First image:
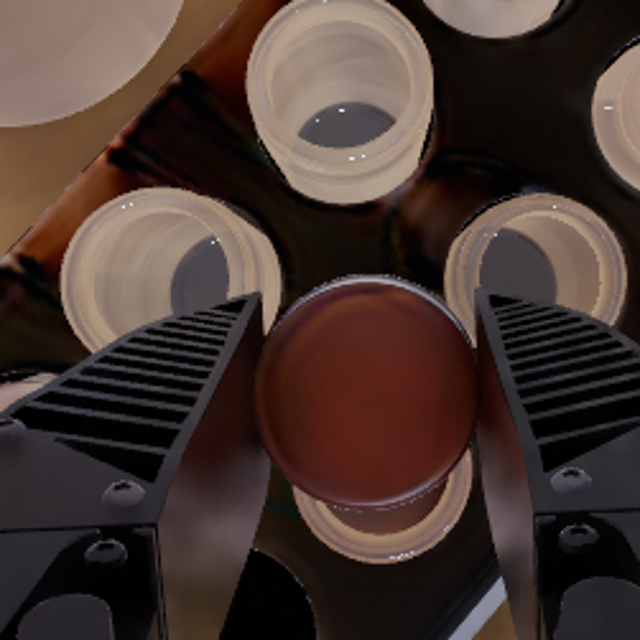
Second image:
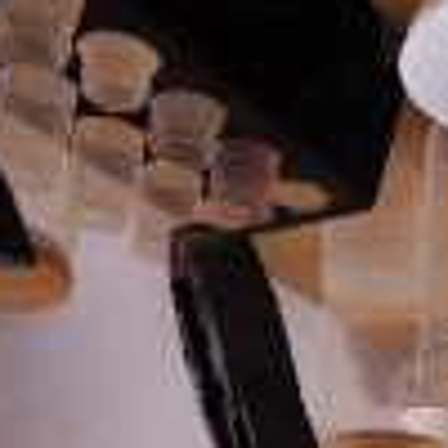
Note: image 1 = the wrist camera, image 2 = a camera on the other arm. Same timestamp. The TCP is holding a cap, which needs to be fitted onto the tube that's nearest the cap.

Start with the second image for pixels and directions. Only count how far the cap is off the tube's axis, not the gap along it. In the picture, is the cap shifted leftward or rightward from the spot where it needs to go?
It's shifted leftward.
